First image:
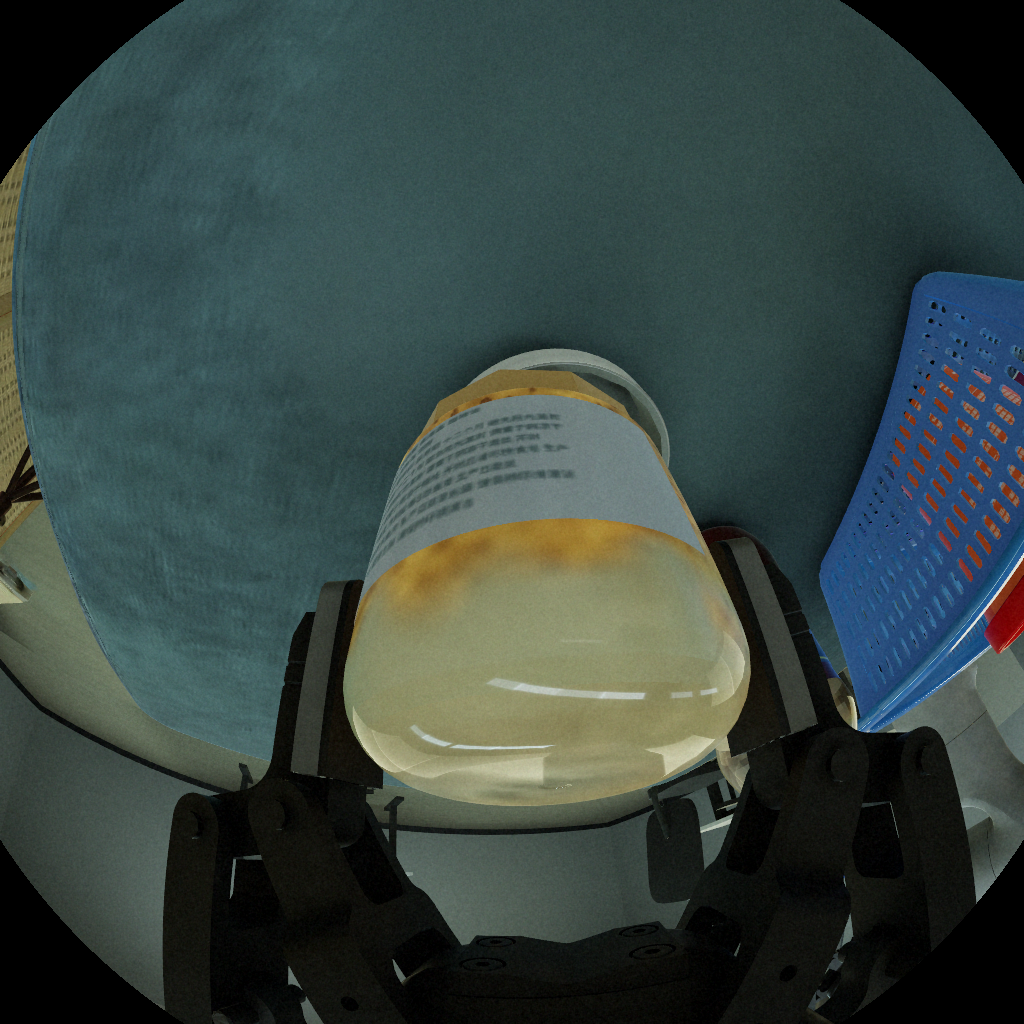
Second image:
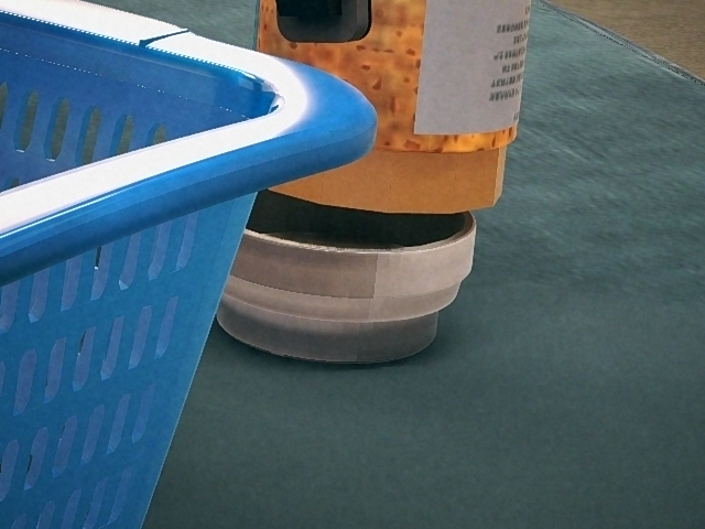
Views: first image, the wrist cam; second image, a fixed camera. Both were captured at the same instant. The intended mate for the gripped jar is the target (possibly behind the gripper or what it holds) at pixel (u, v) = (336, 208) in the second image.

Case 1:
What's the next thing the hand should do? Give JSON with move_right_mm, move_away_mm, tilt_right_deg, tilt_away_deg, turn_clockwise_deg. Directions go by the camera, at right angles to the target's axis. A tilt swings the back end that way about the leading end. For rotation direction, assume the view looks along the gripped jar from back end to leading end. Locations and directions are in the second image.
{"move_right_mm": -9.4, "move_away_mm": -4.7, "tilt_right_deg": 0, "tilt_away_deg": -4, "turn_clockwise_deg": 0}
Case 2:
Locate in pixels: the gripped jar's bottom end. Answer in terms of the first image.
(528, 477)
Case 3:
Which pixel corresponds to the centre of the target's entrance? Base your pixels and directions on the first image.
(557, 478)
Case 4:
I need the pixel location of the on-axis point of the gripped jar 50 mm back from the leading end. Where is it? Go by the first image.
(543, 640)
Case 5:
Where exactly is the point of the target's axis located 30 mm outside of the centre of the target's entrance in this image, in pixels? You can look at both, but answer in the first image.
(580, 549)
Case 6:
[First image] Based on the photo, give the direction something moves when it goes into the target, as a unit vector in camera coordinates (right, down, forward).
[-0.09, -0.62, 0.78]
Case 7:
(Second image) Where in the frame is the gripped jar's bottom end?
(376, 184)
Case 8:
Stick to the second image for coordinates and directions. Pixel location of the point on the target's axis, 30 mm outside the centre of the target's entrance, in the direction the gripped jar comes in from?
(346, 91)
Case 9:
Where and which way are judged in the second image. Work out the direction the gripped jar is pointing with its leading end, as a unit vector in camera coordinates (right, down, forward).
[-0.09, 0.97, 0.23]
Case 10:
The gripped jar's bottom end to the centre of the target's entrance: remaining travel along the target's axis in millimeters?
5.8 mm
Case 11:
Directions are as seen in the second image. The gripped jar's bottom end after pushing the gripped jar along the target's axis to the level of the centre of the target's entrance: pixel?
(373, 206)
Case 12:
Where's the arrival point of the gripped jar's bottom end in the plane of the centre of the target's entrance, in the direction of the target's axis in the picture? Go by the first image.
(525, 465)
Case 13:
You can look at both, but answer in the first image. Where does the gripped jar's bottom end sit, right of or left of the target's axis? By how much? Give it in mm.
Left, 7.9 mm
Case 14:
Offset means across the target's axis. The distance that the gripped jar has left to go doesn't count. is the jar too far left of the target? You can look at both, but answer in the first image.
yes
